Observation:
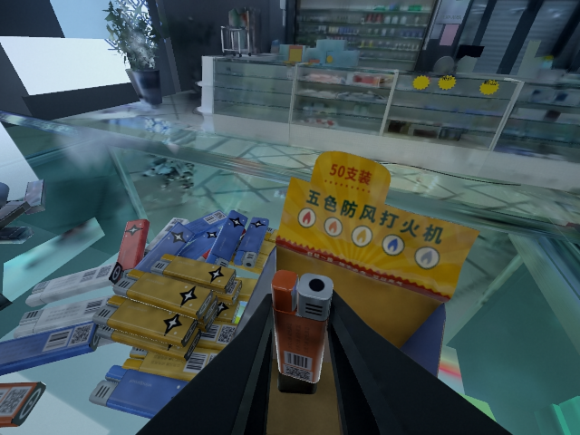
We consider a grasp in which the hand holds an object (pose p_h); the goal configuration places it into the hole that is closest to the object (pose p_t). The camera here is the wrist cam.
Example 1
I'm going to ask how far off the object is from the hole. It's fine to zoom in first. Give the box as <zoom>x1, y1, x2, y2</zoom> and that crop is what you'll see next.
<zoom>230, 260, 400, 430</zoom>
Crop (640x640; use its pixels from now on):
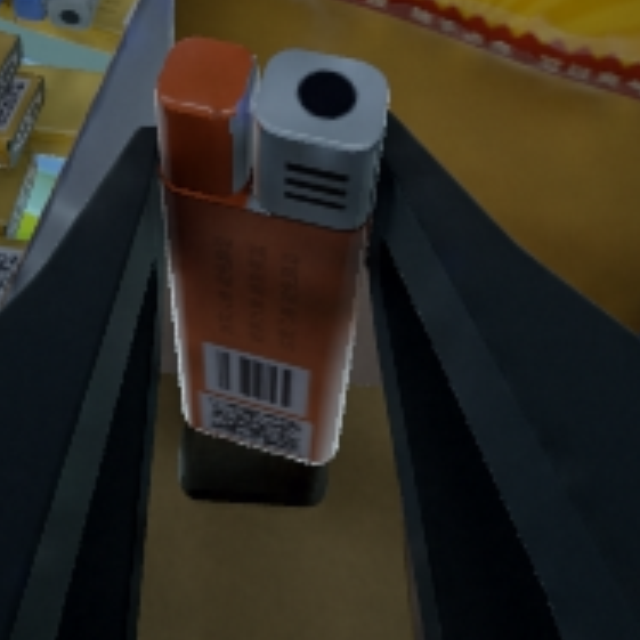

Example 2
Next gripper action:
Swing the object's upper end 4 deg right, pivoting on its bottom. Roll it 13 deg counterclockwise, as seen from its upper end. Then push it straight in.

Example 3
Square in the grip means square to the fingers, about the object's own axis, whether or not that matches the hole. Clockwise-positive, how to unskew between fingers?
-15°

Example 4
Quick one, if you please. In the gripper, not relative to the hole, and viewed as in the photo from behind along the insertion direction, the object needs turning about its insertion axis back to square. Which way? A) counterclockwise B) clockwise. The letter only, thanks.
A

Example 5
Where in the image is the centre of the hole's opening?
x=253, y=459

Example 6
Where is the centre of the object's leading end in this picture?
x=262, y=407

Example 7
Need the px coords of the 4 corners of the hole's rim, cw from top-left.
x=182, y=413, x=325, y=422, x=329, y=508, x=176, y=499

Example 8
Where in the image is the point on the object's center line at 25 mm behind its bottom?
x=264, y=334

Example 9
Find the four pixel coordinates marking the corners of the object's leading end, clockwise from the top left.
x=198, y=348, x=345, y=389, x=333, y=472, x=177, y=426

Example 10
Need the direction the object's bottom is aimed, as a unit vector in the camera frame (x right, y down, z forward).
[0.02, 0.80, 0.60]

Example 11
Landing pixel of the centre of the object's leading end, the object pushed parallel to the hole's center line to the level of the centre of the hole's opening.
x=254, y=457

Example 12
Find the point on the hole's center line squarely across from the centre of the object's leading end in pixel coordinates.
x=262, y=409
